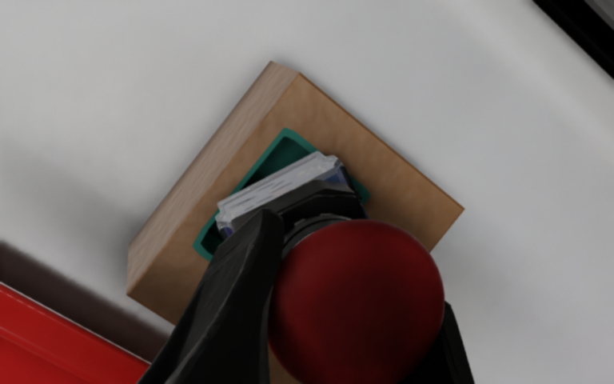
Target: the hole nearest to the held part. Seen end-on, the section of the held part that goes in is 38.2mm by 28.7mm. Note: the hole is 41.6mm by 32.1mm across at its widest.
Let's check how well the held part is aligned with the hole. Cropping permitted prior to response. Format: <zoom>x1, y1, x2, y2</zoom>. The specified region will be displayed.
<zoom>120, 30, 440, 350</zoom>
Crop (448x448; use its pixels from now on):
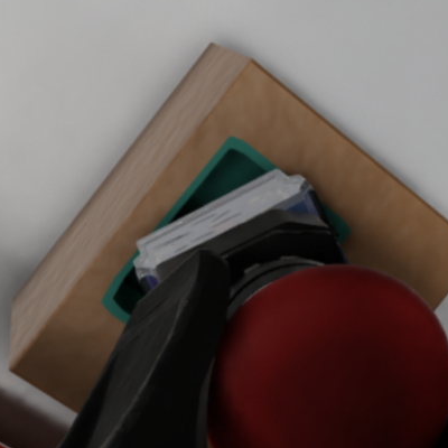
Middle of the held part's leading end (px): (235, 261)
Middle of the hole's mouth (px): (227, 265)
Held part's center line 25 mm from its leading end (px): (261, 298)
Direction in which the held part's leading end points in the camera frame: [-0.22, -0.24, 0.95]
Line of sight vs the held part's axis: 20 degrees
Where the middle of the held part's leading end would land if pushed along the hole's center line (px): (233, 258)

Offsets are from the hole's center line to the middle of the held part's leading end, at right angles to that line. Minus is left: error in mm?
1.2 mm

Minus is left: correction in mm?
-1.2 mm

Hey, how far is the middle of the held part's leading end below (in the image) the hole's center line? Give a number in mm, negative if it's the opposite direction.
-1.4

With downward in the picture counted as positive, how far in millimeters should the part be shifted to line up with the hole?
+1.4 mm

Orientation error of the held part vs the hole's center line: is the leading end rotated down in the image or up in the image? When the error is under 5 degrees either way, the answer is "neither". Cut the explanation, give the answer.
neither

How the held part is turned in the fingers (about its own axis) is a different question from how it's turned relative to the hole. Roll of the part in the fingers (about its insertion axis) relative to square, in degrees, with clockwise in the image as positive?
32°

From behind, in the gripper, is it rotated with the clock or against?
with

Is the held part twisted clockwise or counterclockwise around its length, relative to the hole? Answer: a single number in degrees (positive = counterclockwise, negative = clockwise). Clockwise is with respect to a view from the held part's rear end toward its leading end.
-25

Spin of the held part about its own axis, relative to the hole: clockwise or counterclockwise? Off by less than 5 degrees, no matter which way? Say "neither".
Clockwise
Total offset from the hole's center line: 1.9 mm
